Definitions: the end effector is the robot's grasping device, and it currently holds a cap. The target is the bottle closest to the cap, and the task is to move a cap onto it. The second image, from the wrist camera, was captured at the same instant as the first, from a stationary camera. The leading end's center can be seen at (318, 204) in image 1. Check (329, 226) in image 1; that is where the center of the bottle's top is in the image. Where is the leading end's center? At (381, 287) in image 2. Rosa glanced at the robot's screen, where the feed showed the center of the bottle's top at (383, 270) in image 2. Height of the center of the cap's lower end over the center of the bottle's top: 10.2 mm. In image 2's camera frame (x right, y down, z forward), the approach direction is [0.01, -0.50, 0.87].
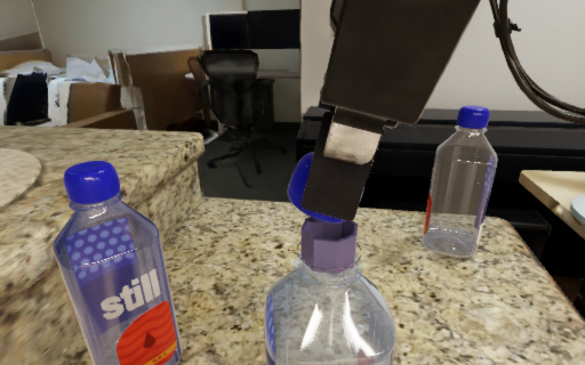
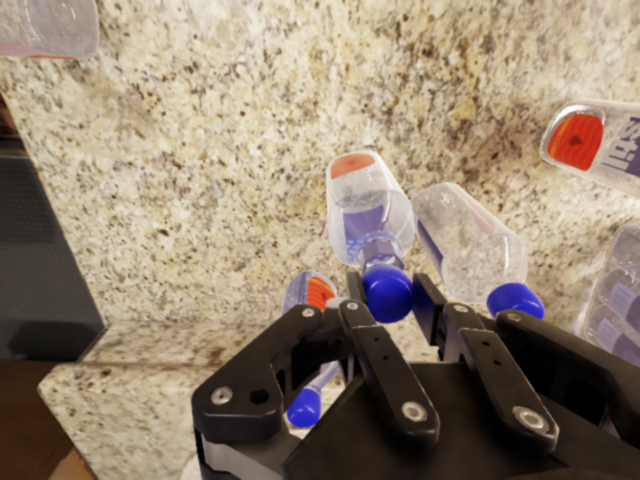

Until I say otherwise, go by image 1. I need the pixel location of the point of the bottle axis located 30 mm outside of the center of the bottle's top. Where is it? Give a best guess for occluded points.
(331, 165)

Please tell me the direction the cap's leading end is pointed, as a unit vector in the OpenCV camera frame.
[-0.33, 0.86, 0.40]

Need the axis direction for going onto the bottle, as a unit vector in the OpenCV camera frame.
[0.02, 0.92, 0.40]

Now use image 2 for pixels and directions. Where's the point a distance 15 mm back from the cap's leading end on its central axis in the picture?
(386, 296)

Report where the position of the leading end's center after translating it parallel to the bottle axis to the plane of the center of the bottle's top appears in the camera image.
(379, 277)

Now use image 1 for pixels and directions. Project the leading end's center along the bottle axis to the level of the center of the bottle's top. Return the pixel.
(318, 223)

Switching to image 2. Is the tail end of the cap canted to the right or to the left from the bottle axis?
right

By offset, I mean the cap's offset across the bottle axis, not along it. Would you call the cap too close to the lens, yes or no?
No

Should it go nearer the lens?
Yes

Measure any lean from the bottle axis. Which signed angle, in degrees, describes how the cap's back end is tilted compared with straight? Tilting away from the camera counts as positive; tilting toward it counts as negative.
-20°

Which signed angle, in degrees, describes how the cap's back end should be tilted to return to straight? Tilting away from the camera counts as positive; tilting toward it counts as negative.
+20°
